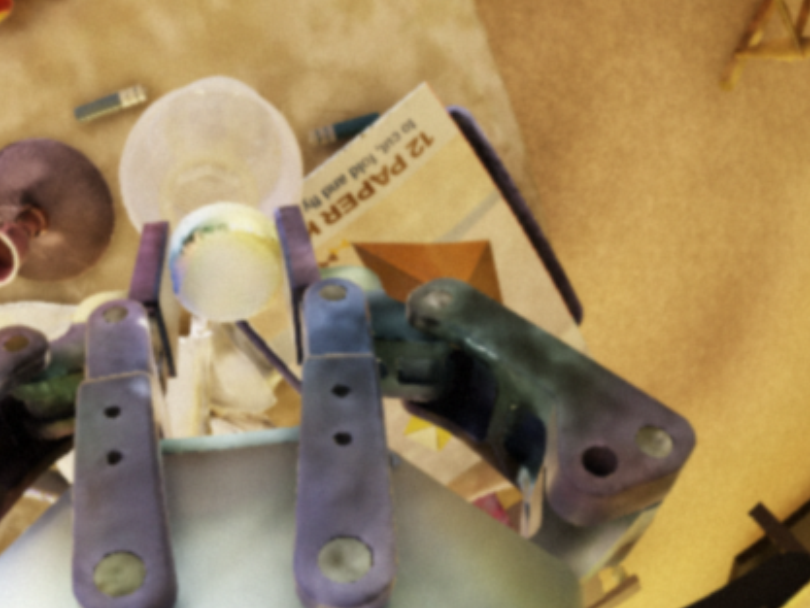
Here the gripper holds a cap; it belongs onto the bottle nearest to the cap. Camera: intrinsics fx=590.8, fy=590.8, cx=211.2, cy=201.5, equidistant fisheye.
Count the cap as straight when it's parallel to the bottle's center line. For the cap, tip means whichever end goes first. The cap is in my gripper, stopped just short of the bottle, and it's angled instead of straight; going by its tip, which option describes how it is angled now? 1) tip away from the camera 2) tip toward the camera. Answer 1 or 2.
2
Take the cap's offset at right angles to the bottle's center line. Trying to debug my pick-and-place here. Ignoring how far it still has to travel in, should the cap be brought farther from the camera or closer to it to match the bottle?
Closer
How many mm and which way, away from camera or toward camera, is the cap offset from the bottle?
6.2 mm away from the camera.
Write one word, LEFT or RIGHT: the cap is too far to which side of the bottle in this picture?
RIGHT
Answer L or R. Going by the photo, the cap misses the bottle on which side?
R
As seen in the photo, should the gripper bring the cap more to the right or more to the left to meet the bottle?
It should bring it more to the left.
